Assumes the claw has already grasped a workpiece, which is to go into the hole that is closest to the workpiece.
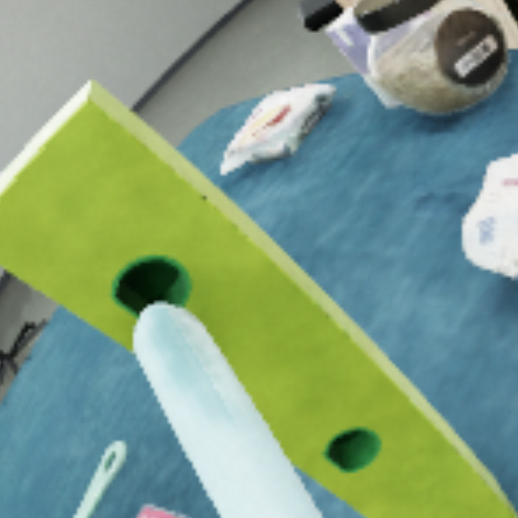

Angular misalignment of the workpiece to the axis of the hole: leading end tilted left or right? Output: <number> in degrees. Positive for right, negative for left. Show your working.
Leading end at (154, 316)
30 mm back along its center line: (211, 416)
If it were straight, that would be at (169, 396)
The difference has a component of 37.9 px right
At about 5.76 px/mm, that's 37.9 / 5.76 = 6.6 mm
Its back end leans asin(6.6 / 30) = 13° that way, so its leading end points left
=> -13
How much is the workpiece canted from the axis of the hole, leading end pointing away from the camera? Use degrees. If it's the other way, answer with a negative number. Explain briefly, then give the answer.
Leading end at (154, 316)
30 mm back along its center line: (211, 416)
If it were straight, that would be at (169, 396)
The difference has a component of 35.2 px away from the camera
At about 4.52 px/mm, that's 35.2 / 4.52 = 7.8 mm
Its back end leans asin(7.8 / 30) = 15° that way, so its leading end points towards the camera
=> -15
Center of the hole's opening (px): (151, 291)
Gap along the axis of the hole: 11.4 mm
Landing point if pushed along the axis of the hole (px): (150, 292)
